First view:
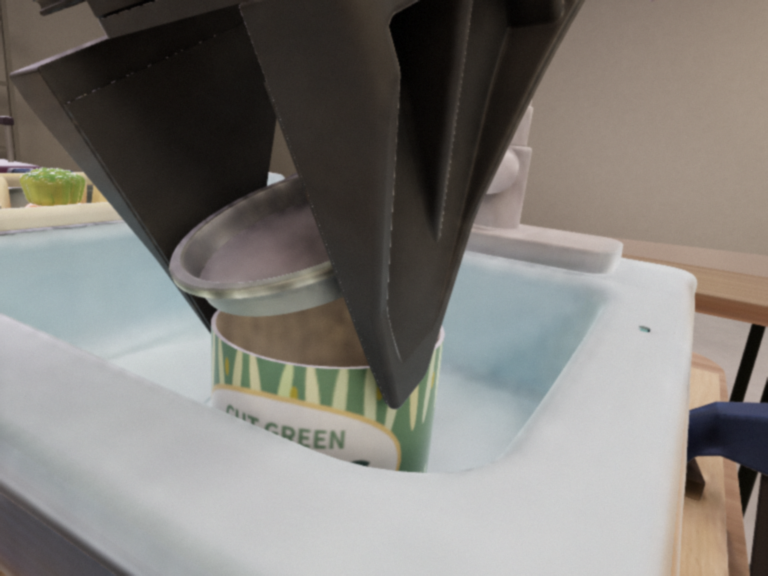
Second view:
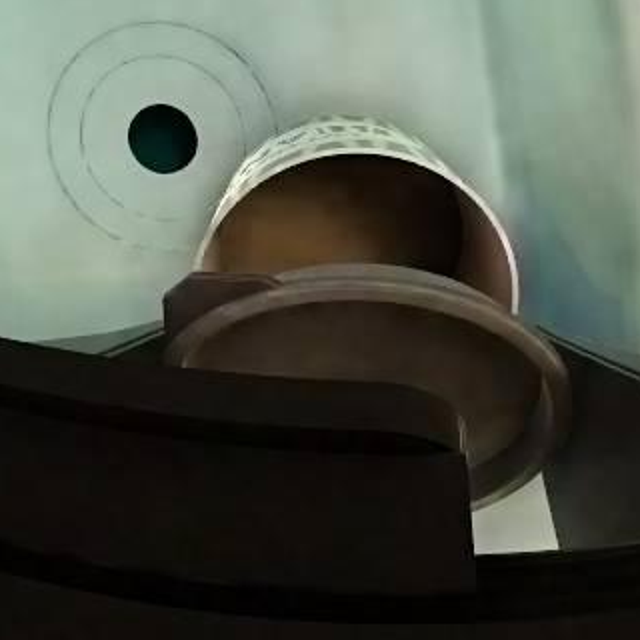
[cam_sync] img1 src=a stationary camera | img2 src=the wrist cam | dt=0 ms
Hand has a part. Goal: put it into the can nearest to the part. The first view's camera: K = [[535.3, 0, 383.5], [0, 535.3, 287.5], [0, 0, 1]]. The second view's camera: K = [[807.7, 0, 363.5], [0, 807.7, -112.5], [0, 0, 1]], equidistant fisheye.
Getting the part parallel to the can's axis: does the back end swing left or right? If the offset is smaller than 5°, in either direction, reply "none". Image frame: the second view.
right

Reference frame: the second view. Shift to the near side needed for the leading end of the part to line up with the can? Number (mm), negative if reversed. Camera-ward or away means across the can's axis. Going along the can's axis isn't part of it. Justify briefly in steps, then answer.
The second view: leading end at (363, 387), can at (356, 305)
The first view: leading end at (314, 247), can at (330, 320)
Let g be the gap along the axis, d the offset away from the second view's camera, and s the offset to the right in the second view
s ≈ -1.5 mm
In the second view it looks 14.1 mm out along the axis: 0.34 g + 0.94 d + 0.01 s = 14.1
In the first view it looks 17.9 mm out along the axis: 0.94 g - 0.28 d - 0.18 s = 17.9
Solving: g = 21.0 mm, d = 7.4 mm
So: 7.4

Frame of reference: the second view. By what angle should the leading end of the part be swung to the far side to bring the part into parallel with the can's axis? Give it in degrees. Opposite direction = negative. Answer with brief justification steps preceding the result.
If it were straight, the part would be seen about 26° from end-on
It's seen about 50° from end-on
Its back end leans 50 - 26 = 24° to the far side, so its leading end points to the near side
So: 24

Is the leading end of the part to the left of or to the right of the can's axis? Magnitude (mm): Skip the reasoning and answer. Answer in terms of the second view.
left, 1.5 mm
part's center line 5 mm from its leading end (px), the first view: (307, 230)
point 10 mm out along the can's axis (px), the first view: (333, 285)
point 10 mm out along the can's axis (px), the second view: (360, 324)
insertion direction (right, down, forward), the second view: [-0.07, 0.17, 0.98]
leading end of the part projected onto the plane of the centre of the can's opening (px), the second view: (355, 341)
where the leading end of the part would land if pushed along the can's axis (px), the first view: (310, 326)
